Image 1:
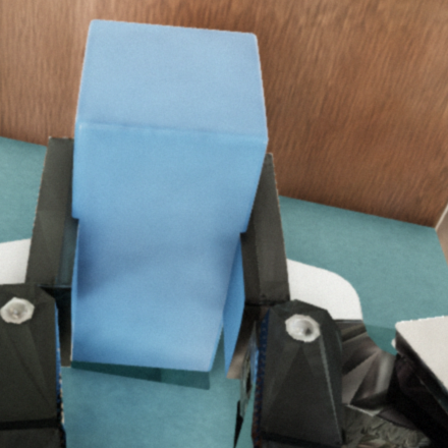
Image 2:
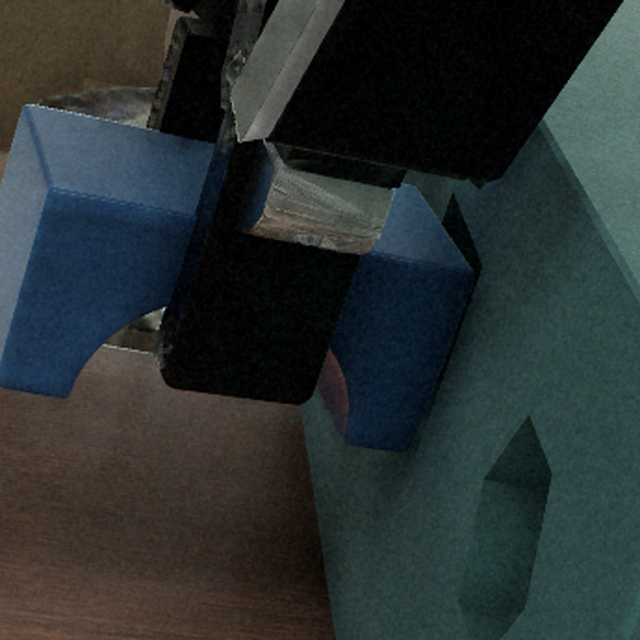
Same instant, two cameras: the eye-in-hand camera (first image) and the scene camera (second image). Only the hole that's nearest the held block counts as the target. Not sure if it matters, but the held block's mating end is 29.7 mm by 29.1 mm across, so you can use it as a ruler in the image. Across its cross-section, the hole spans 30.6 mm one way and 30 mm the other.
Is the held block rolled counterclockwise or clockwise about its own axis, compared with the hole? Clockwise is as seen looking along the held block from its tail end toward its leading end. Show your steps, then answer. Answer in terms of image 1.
Across its leading end, its midline runs from (73, 305) to (209, 316)
Matched to the hole, that would run from (73, 307) to (209, 314)
So it's rolled about 2° clockwise
Answer: clockwise
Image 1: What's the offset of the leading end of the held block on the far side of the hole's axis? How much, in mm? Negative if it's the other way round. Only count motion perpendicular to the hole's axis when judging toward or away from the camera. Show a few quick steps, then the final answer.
Image 1: leading end at (142, 310), hole at (139, 319)
Image 2: leading end at (413, 318), hole at (433, 322)
Let g be the gap along the axis, d the offset away from image 1's camera, and s the offset to the right in image 1
s ≈ -0.3 mm
In image 1 it looks 1.9 mm out along the axis: 0.66 g + 0.75 d = 1.9
In image 2 it looks 2.9 mm out along the axis: 0.97 g + 0.15 d + 0.18 s = 2.9
Solving: g = 3.1 mm, d = -0.2 mm
Answer: -0.2
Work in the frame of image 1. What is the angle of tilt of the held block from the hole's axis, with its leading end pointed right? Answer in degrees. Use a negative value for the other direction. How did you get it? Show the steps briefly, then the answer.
Leading end at (142, 310)
50 mm back along its center line: (165, 123)
If it were straight, that would be at (221, 130)
The difference has a component of 53.7 px left
At about 5.93 px/mm, that's 53.7 / 5.93 = 9.1 mm
Its tail end leans asin(9.1 / 50) = 10° that way, so its leading end points right
Answer: 10
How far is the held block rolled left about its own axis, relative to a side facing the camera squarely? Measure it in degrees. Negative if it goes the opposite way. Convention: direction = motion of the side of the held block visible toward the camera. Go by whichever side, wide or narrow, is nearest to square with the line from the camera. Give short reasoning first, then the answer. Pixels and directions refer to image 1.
Across its leading end, its midline runs from (73, 305) to (209, 316)
Square to the camera, that would run from (74, 302) to (209, 319)
So it's rolled about 3° right
Answer: -3
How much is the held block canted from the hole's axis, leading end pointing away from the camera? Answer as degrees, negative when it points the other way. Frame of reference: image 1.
4
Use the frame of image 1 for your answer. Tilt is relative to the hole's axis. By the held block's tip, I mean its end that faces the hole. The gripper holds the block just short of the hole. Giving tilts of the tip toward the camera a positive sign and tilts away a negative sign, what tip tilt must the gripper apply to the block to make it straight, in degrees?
+4°
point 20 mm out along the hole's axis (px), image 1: (166, 258)
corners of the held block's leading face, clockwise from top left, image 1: (80, 254), (208, 265), (211, 373), (66, 362)
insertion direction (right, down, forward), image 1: [-0.26, 0.66, 0.70]
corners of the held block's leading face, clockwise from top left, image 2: (418, 185), (479, 274), (409, 456), (356, 356)
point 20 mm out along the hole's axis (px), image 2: (302, 288)
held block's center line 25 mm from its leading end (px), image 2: (252, 289)
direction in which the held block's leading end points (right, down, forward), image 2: [0.92, 0.16, 0.35]
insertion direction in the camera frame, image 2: [0.96, 0.24, 0.18]
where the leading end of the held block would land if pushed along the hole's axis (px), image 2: (434, 323)
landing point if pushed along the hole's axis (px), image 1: (138, 319)
